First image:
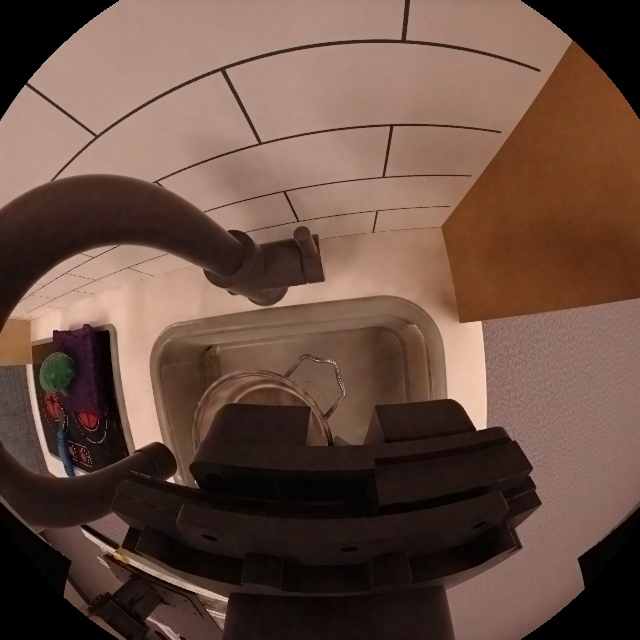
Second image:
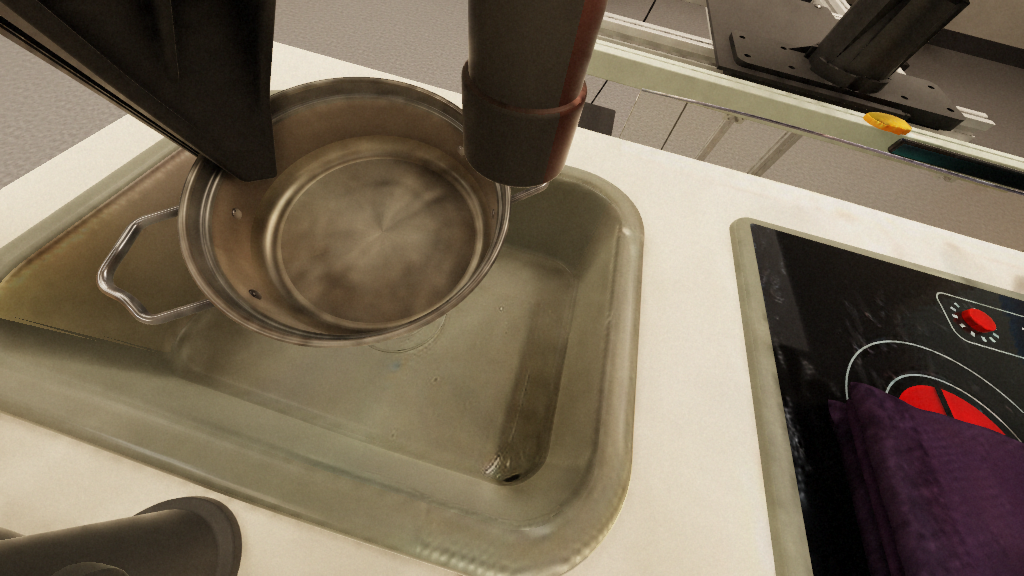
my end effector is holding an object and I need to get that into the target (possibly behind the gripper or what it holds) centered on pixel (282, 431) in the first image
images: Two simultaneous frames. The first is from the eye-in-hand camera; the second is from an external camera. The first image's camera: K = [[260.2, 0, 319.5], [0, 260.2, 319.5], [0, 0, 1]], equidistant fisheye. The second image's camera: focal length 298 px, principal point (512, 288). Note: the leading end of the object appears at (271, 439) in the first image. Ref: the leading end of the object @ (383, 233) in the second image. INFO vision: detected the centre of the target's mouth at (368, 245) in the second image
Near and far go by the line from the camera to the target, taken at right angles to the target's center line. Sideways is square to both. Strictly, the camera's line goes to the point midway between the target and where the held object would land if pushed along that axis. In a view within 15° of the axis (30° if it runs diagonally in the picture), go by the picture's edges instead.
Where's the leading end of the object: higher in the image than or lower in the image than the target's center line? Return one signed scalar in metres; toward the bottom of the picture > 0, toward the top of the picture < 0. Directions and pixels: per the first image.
0.0044

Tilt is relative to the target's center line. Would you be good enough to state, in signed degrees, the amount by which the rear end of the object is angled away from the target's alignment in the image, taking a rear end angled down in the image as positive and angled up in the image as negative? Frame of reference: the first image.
-9°

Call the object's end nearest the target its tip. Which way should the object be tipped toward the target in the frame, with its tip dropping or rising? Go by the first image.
rising

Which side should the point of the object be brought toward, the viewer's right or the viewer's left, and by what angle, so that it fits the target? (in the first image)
The viewer's left, 5°
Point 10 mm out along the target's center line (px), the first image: (279, 436)
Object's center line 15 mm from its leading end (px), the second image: (372, 214)
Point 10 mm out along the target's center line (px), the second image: (360, 230)
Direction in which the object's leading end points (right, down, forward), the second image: [-0.14, 0.32, 0.94]
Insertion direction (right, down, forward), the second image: [-0.12, 0.48, 0.87]
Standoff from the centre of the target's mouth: 0.0071 m
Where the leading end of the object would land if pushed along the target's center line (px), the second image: (387, 244)
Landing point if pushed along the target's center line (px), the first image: (274, 435)
